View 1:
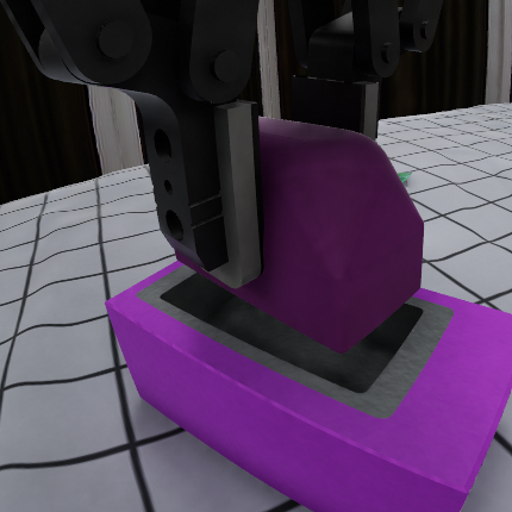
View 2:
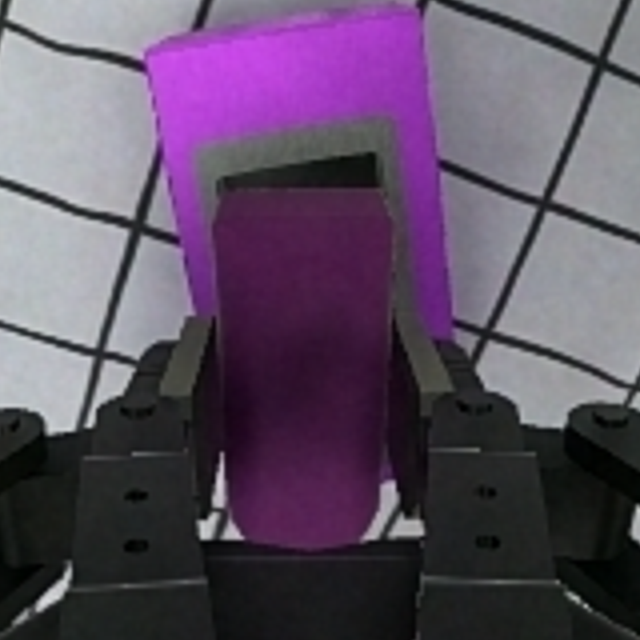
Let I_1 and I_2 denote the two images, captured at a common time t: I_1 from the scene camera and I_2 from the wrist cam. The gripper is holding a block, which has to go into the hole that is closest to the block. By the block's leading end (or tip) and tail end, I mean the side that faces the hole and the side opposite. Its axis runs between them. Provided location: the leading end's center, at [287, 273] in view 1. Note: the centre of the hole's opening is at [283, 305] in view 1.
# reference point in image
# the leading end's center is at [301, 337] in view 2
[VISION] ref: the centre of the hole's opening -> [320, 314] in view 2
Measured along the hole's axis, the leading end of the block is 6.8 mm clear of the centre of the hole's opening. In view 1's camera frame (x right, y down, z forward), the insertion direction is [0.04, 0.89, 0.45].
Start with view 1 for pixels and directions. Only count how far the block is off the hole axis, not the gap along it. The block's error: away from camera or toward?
Away from the camera.

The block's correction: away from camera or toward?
Toward the camera.

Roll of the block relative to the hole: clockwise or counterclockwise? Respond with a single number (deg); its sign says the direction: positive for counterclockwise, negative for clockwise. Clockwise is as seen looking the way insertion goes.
-8.2

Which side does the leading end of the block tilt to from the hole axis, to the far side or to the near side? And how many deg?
Near side, 1.0°
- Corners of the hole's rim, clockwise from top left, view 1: [156, 296], [236, 248], [427, 310], [363, 396]
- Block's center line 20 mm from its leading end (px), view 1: [281, 200]
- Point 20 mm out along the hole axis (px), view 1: [277, 234]
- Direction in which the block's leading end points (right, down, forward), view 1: [0.05, 0.90, 0.44]
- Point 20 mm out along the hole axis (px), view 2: [324, 357]
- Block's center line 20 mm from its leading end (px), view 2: [302, 386]
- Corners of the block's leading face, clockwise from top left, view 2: [218, 187], [384, 186], [372, 465], [229, 465]
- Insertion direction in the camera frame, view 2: [0.02, -0.32, 0.95]
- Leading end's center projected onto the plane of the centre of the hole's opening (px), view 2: [300, 324]
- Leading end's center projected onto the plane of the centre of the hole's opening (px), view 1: [289, 295]
